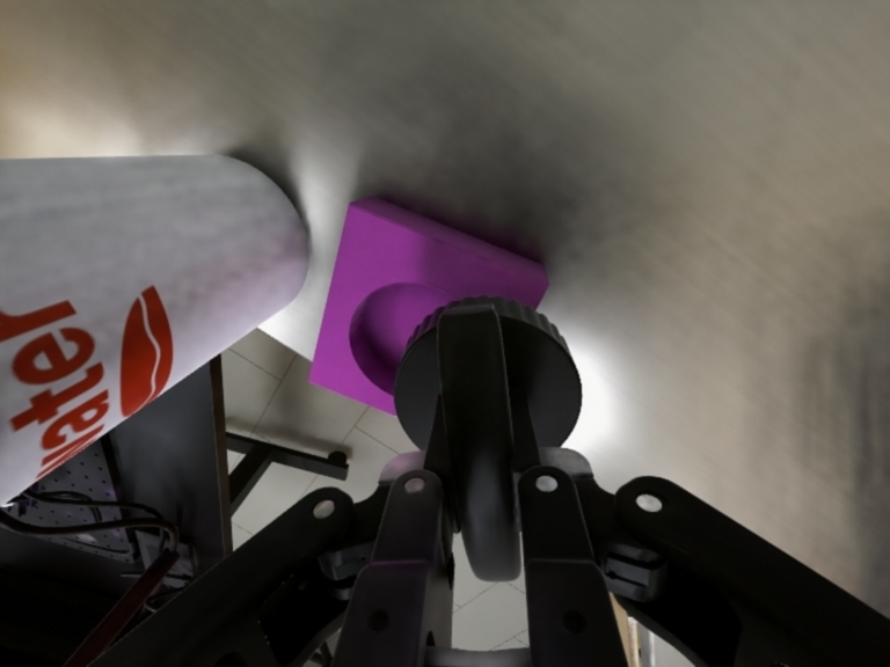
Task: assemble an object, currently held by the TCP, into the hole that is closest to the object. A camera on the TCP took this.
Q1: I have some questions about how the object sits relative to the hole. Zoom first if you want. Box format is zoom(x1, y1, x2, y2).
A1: zoom(350, 100, 880, 630)
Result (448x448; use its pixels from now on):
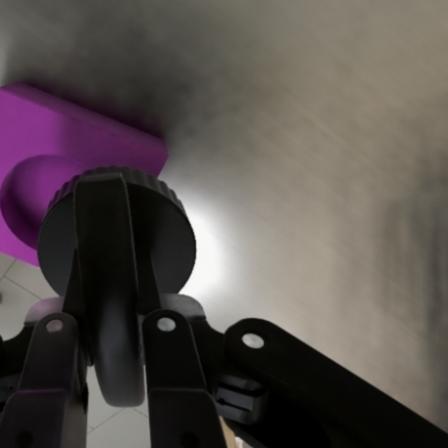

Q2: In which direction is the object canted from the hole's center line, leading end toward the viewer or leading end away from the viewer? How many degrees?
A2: 3.9 deg away

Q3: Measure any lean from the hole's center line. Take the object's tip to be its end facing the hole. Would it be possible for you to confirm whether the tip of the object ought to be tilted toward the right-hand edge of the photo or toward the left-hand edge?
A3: It ought to be tilted toward the right-hand edge.

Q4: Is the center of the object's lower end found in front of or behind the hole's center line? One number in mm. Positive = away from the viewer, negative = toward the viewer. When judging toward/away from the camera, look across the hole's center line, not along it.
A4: -18.1

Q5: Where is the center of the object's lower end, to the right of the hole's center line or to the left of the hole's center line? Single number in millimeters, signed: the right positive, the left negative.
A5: +34.8

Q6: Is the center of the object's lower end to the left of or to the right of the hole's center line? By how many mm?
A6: 34.8 mm right

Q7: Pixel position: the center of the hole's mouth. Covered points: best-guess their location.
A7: (54, 208)

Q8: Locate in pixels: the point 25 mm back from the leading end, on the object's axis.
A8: (114, 261)

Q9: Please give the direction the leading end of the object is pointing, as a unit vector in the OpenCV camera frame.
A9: [0.09, -0.38, 0.92]

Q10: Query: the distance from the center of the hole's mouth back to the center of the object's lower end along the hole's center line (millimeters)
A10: 35.1

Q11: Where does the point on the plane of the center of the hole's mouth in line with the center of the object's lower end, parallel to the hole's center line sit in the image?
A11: (118, 200)

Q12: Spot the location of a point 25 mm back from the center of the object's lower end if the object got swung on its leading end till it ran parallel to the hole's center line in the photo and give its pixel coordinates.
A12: (110, 263)
